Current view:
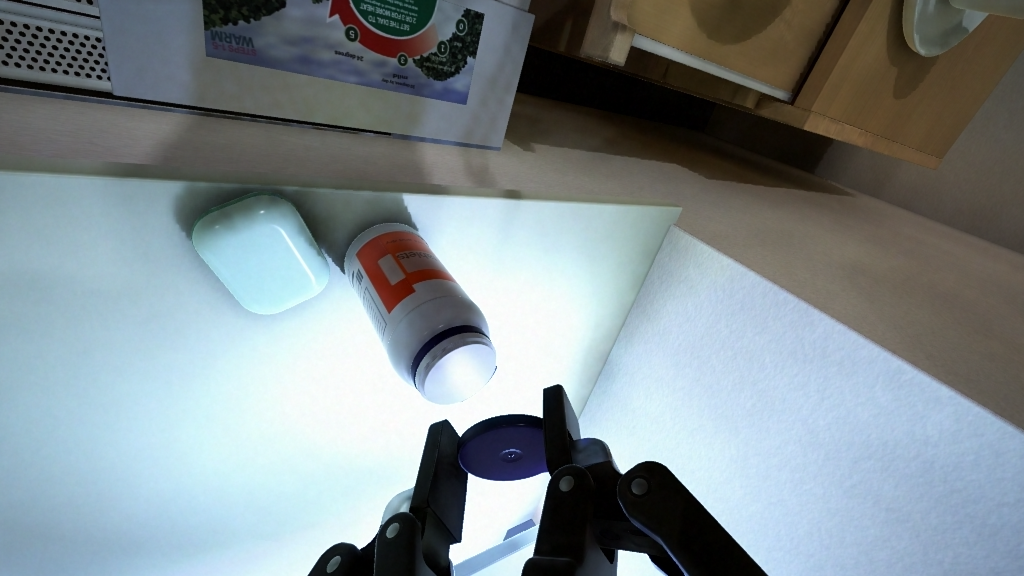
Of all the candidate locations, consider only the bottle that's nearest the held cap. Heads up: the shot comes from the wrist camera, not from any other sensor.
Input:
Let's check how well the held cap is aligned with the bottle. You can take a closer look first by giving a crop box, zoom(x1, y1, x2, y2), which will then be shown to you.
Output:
zoom(340, 290, 600, 550)
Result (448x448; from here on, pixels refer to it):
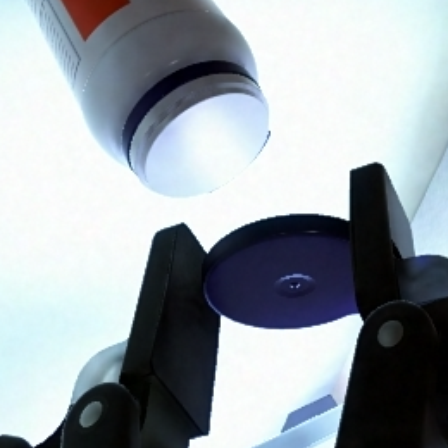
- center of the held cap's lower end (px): (295, 266)
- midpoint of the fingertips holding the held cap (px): (283, 219)
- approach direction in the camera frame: [-0.51, -0.54, 0.67]
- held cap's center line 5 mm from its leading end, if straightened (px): (307, 284)
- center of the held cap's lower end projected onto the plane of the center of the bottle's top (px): (210, 136)

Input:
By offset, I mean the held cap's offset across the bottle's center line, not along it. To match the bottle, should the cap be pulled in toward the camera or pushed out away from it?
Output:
Pushed out

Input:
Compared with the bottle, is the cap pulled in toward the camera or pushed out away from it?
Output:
Pulled in

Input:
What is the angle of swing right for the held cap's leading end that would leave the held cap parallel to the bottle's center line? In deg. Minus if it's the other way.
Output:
-26
